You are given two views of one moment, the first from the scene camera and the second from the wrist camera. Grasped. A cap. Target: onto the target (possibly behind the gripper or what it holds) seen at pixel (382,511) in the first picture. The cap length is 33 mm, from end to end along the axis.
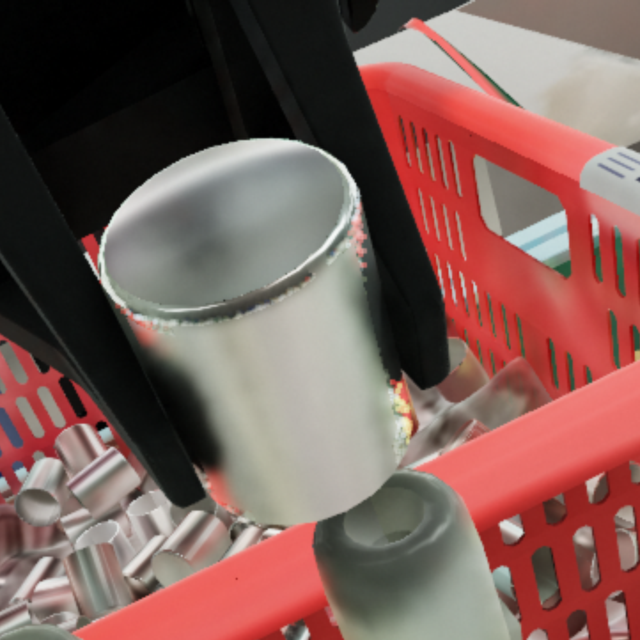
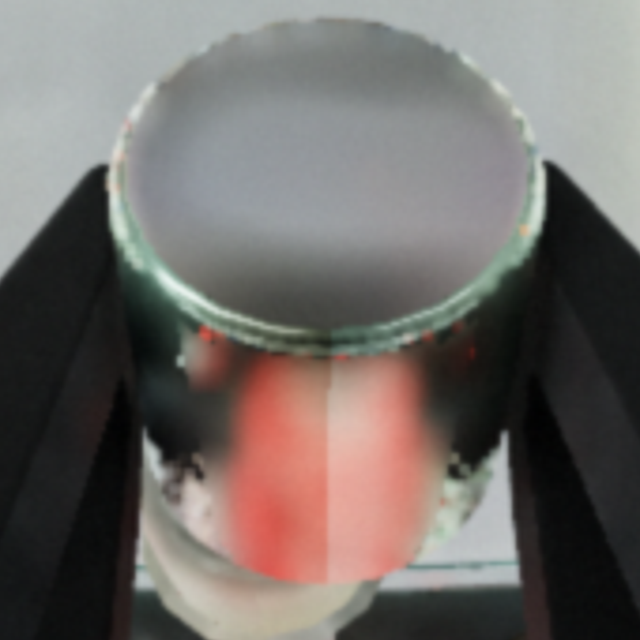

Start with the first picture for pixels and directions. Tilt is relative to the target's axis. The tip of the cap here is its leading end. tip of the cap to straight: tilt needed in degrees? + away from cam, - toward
-14°
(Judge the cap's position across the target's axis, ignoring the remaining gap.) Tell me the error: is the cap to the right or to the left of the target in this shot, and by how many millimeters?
To the left, 5.7 millimeters
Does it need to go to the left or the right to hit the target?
right
